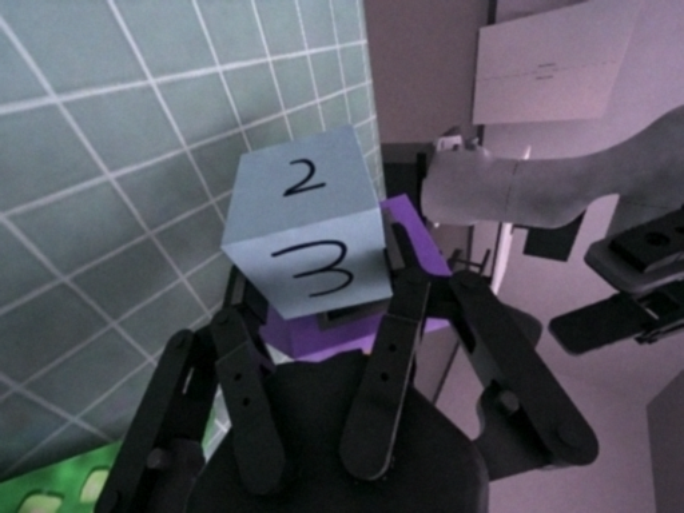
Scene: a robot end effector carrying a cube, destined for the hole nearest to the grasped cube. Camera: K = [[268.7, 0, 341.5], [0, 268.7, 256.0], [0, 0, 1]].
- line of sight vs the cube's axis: 39 deg
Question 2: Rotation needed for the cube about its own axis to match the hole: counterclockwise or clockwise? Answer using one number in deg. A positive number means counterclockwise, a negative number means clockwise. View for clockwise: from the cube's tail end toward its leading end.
7
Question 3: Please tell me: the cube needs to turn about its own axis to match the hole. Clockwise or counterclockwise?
counterclockwise
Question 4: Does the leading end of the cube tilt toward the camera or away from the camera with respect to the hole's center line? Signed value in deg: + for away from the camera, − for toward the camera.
-6
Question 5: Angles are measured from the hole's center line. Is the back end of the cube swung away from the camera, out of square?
Yes
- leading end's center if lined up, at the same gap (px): (354, 246)
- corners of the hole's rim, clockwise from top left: (306, 239), (385, 213), (422, 290), (325, 321)
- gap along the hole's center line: 21.6 mm
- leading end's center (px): (331, 261)
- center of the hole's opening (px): (358, 262)
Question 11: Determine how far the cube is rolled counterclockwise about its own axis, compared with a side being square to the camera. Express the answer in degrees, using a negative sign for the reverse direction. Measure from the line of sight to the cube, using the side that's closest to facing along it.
-12
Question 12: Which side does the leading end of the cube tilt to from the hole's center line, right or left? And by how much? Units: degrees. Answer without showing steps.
0 deg
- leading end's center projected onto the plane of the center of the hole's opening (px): (338, 276)
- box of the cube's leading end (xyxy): [284, 214, 392, 320]
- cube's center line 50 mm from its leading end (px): (308, 205)
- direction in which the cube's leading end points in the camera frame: [0.21, 0.60, 0.77]
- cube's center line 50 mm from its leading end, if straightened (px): (310, 211)
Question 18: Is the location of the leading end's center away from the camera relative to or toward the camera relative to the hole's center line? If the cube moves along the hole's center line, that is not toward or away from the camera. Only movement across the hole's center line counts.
toward
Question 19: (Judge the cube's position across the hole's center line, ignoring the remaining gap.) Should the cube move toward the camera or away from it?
away
